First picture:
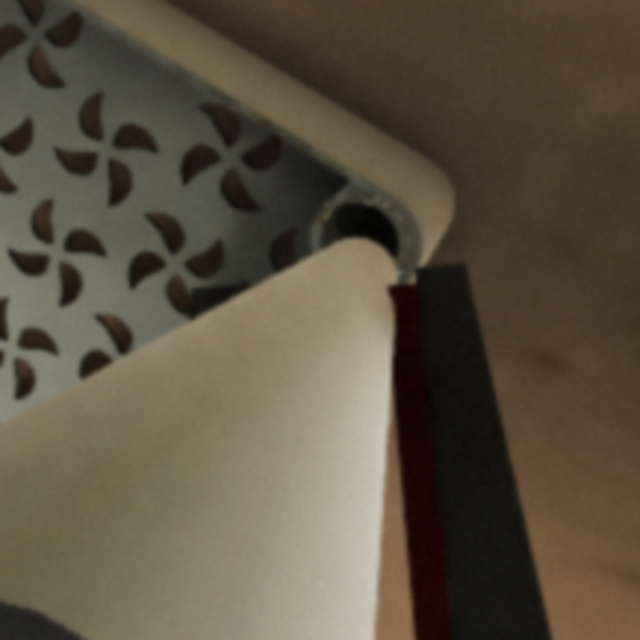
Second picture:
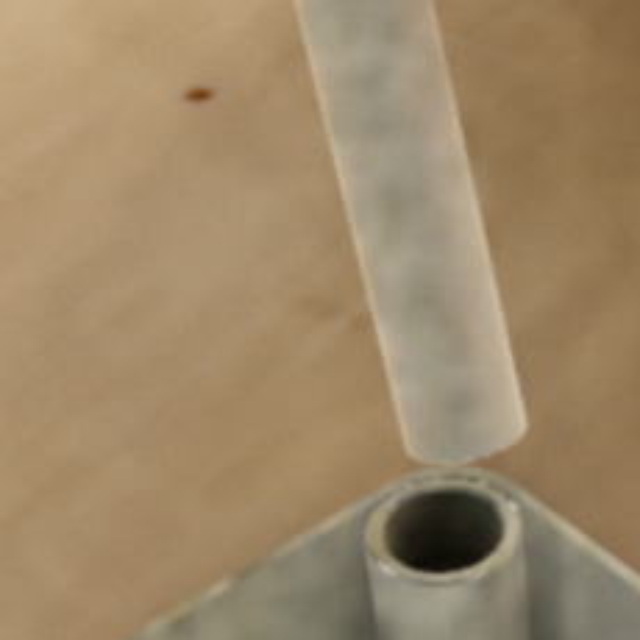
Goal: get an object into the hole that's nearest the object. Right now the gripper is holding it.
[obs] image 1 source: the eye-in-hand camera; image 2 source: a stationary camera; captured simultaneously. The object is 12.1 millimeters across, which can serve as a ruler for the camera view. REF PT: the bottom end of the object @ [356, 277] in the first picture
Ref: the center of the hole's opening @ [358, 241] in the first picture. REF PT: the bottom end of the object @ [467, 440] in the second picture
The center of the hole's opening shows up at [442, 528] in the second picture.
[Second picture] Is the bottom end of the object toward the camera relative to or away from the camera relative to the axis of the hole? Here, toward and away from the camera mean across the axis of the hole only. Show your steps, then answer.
The second picture: leading end at [467, 440], hole at [442, 528]
The first picture: leading end at [356, 277], hole at [358, 241]
Let g be the gap along the axis, d the offset away from the second picture's camera, and s the offset to the right in the second picture
s ≈ 3.4 mm
In the second picture it looks 8.5 mm out along the axis: 0.74 g + 0.68 d - 0.01 s = 8.5
In the first picture it looks 4.0 mm out along the axis: 0.39 g - 0.86 d + 0.32 s = 4.0
Solving: g = 10.3 mm, d = 1.3 mm
So: Away

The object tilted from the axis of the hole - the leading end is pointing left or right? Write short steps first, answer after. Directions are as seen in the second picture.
Leading end at [467, 440]
30 mm back along its center line: [398, 150]
If it were straight, that would be at [443, 185]
The difference has a component of 40.9 px left
At about 10.89 px/mm, that's 40.9 / 10.89 = 3.8 mm
Its back end leans asin(3.8 / 30) = 7° that way, so its leading end points right
So: Right

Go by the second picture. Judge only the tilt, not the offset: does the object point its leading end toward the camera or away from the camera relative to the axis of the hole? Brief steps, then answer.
If it were straight, the object would be seen about 50° from end-on
It's seen about 69° from end-on
Its back end leans 69 - 50 = 19° away from the camera, so its leading end points toward the camera
So: Toward

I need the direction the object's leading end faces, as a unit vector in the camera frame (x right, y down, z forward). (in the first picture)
[0.17, 0.02, 0.98]

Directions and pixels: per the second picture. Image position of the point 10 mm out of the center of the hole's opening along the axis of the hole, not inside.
[434, 454]

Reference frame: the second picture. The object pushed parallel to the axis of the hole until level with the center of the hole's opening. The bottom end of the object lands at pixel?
[474, 517]

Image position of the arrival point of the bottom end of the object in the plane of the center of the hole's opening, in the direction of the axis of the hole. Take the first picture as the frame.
[375, 258]
